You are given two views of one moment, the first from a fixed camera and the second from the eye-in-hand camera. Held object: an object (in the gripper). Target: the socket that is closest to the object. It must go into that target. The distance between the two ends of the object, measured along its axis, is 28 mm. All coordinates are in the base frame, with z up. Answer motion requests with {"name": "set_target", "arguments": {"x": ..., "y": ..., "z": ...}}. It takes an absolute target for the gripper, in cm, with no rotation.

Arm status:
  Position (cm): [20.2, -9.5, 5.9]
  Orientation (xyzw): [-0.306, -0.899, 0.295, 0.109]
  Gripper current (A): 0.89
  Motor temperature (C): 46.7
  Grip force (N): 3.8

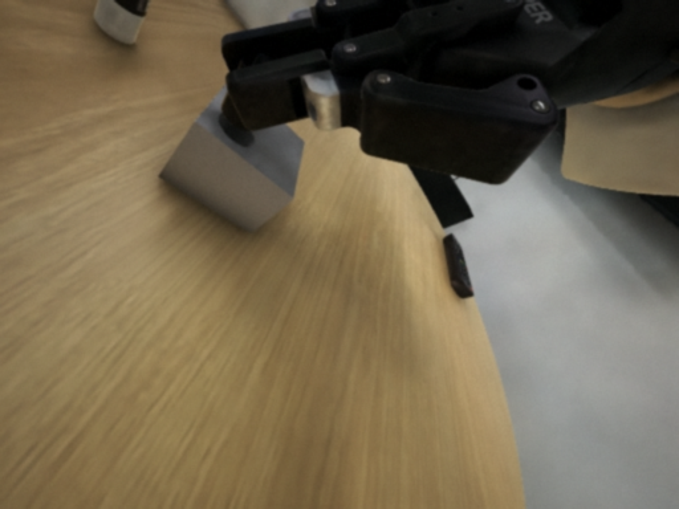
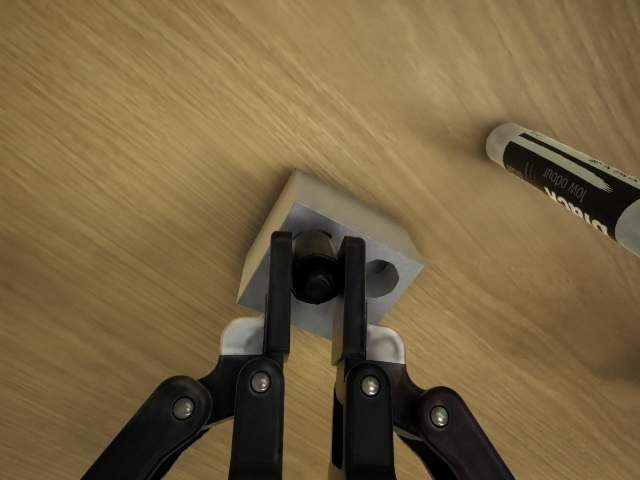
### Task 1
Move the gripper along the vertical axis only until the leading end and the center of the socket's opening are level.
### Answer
{"name": "set_target", "arguments": {"x": 20.2, "y": -9.5, "z": 5.2}}
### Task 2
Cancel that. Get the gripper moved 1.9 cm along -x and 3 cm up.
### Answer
{"name": "set_target", "arguments": {"x": 18.3, "y": -9.5, "z": 8.9}}
